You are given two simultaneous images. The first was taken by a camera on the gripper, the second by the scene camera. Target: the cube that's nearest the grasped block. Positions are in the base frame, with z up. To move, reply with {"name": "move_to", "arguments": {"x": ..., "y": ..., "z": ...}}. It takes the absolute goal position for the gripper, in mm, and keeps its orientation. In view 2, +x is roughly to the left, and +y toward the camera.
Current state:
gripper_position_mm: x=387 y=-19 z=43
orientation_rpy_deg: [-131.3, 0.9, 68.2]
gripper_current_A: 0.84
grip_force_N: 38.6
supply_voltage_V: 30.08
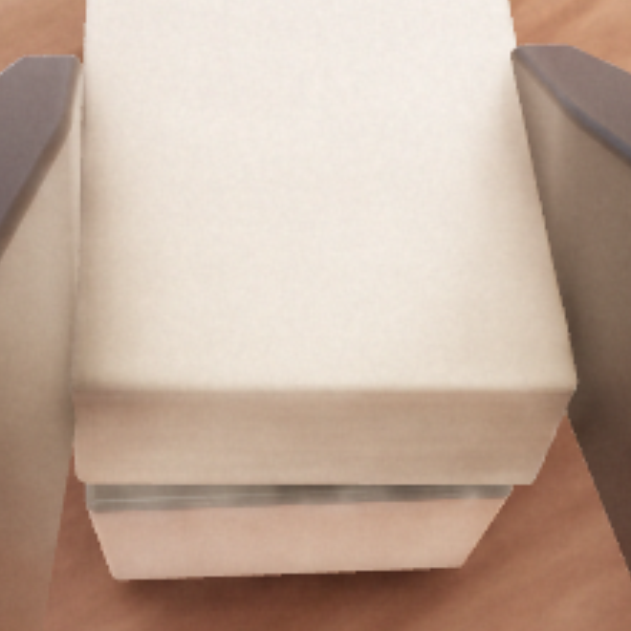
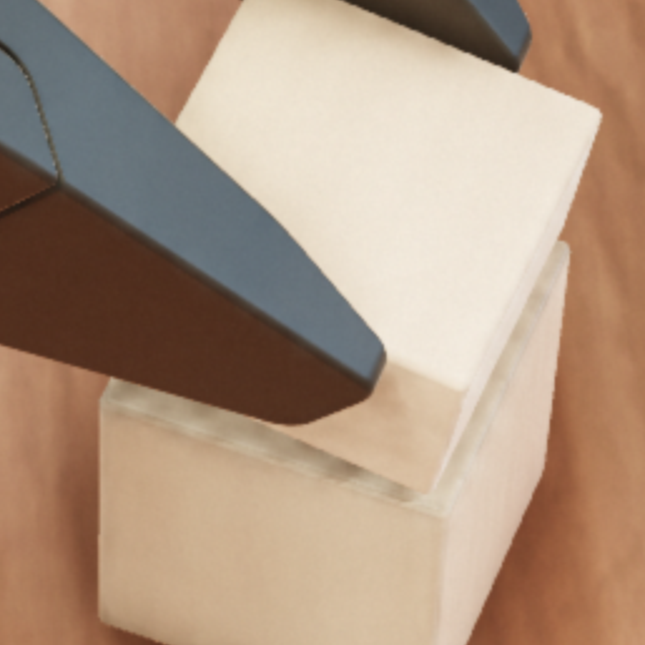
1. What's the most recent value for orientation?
[-131.3, 0.9, 68.2]

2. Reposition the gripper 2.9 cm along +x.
{"name": "move_to", "arguments": {"x": 416, "y": -19, "z": 43}}

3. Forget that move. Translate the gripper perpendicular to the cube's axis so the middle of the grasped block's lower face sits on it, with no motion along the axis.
{"name": "move_to", "arguments": {"x": 386, "y": -19, "z": 43}}
